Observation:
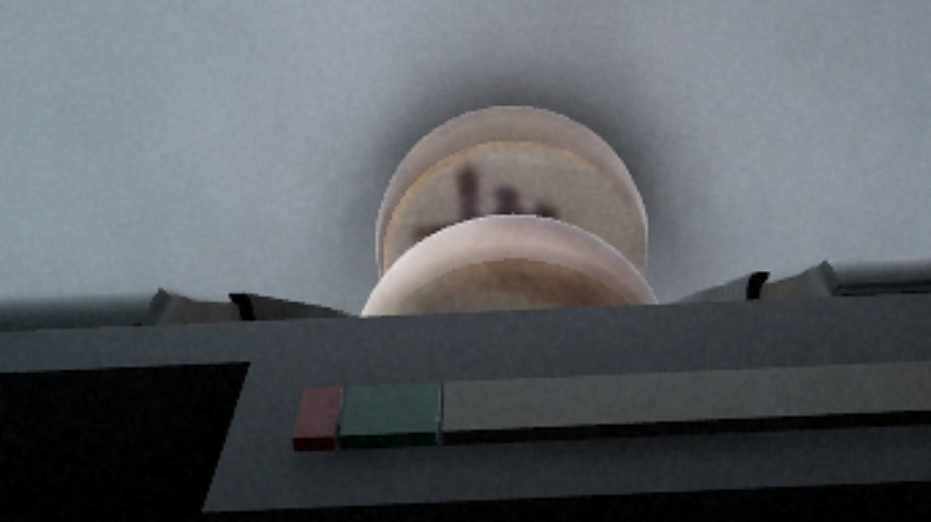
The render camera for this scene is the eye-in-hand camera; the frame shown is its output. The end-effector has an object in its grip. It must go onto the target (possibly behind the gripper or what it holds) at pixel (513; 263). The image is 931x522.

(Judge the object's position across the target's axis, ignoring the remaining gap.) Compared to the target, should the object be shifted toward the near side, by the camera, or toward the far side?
Toward the far side, 3.9 mm.
